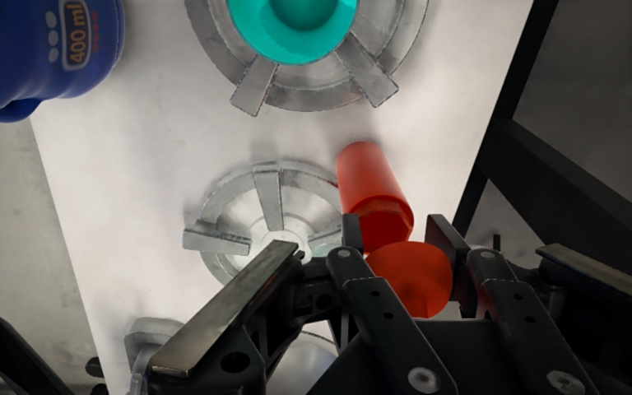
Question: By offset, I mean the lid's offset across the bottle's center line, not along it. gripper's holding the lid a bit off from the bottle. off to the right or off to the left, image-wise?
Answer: to the right
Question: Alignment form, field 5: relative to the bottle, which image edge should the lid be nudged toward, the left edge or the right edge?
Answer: Left edge
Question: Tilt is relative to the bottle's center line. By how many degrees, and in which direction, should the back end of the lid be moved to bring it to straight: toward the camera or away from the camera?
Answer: 8°, toward the camera
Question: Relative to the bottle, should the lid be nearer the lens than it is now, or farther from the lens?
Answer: Farther
